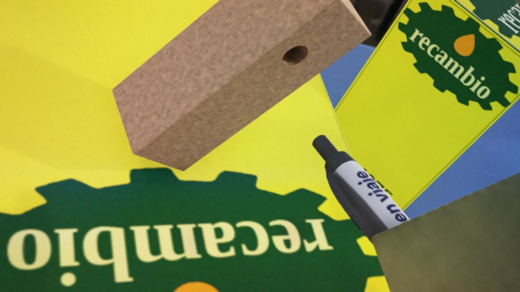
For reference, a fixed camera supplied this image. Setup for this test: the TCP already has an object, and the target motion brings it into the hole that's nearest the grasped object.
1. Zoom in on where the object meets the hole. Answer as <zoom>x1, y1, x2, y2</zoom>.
<zoom>160, 0, 450, 290</zoom>
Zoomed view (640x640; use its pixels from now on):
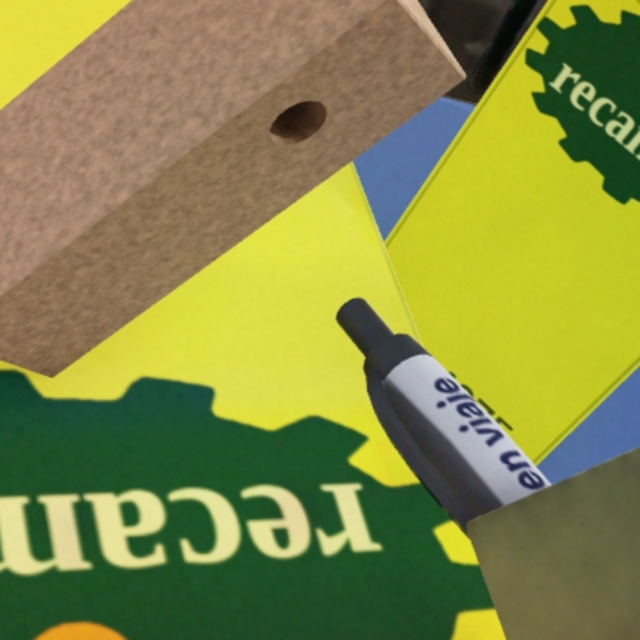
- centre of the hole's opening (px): (298, 123)
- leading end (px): (351, 311)
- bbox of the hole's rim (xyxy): [269, 101, 327, 144]
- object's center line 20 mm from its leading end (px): (428, 404)
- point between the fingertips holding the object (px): (591, 590)
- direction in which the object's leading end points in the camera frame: [-0.46, -0.63, 0.63]
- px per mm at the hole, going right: 6.7
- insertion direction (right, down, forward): [-0.37, -0.80, 0.47]
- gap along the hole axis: 28.8 mm
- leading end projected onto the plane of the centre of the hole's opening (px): (273, 163)
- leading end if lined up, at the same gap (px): (381, 273)
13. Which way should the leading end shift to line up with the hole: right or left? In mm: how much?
6.2 mm right
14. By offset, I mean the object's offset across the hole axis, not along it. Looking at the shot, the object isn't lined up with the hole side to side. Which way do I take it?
Right
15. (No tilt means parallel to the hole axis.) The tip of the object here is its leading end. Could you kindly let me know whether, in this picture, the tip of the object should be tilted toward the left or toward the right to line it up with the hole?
The tip should be tilted toward the right.
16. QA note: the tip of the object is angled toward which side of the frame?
Left
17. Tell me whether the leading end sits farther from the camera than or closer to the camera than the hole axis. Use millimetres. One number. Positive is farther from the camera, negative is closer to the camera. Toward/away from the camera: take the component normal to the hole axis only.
6.2
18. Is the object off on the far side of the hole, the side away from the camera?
Yes
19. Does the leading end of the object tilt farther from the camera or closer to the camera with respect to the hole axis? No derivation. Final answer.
farther
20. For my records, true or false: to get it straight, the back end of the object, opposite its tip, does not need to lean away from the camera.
False
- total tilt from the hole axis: 14.1°
